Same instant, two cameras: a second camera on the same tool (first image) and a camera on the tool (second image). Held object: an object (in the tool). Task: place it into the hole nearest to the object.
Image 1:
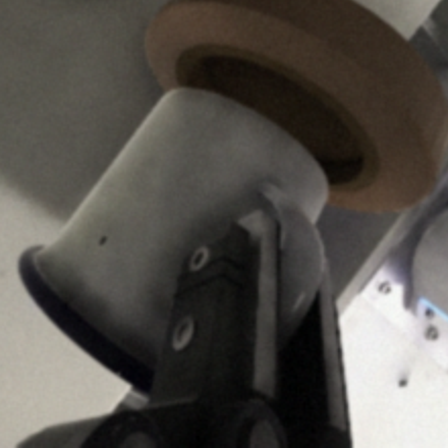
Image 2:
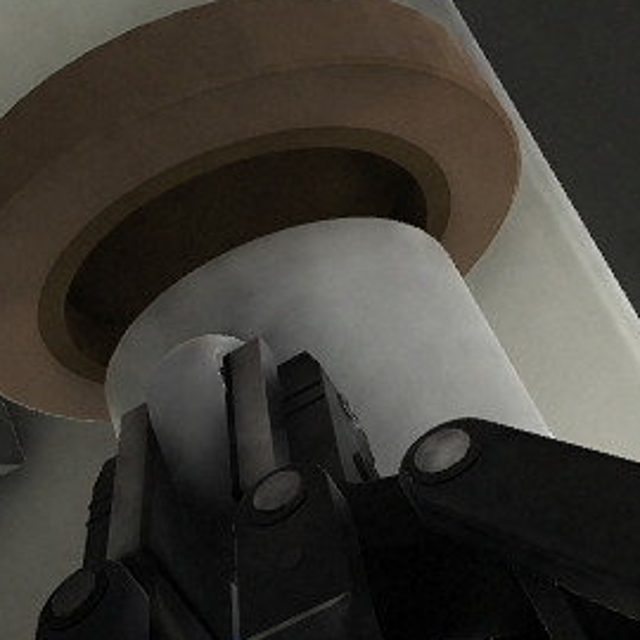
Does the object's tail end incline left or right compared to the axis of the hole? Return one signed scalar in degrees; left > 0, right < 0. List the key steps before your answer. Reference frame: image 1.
Leading end at (244, 143)
50 mm back along its center line: (180, 245)
If it were straight, that would be at (178, 244)
The difference has a component of 3.0 px right
At about 2.58 px/mm, that's 3.0 / 2.58 = 1.2 mm
Its tail end leans asin(1.2 / 50) = 1° that way, so its leading end points left
Answer: -1

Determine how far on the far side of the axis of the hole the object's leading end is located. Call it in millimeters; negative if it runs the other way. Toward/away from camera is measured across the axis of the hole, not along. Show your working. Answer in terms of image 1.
Image 1: leading end at (244, 143), hole at (265, 127)
Image 2: leading end at (274, 324), hole at (251, 278)
Let g be the gap along the axis, d the offset away from image 1's camera, and s the offset to the right in image 1
s ≈ -3.9 mm
In image 1 it looks 10.7 mm out along the axis: 0.91 g + 0.41 d + 0.01 s = 10.7
In image 2 it looks 1.2 mm across the axis (right is positive): 0.61 d + 0.79 s = 1.2
Solving: g = 8.6 mm, d = 7.0 mm
Answer: 7.0

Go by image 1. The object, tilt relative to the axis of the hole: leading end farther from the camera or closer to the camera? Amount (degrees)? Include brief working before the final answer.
If it were straight, the object would be seen about 70° from end-on
It's seen about 72° from end-on
Its tail end leans 72 - 70 = 2° farther from the camera, so its leading end points closer to the camera
Answer: closer, 2°

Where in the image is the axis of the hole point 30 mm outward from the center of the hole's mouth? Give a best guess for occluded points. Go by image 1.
(228, 185)

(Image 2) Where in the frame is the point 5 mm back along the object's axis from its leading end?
(283, 343)

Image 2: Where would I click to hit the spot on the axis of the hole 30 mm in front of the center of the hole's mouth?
(297, 396)

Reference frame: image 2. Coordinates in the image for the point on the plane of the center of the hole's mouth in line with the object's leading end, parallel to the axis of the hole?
(262, 293)

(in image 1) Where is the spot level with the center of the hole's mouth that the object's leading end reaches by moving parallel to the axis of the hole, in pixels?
(254, 127)

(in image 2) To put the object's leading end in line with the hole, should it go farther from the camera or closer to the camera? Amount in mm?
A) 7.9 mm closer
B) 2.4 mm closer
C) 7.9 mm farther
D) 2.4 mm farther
A

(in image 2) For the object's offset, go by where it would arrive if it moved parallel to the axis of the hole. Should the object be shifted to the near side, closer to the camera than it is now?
Yes
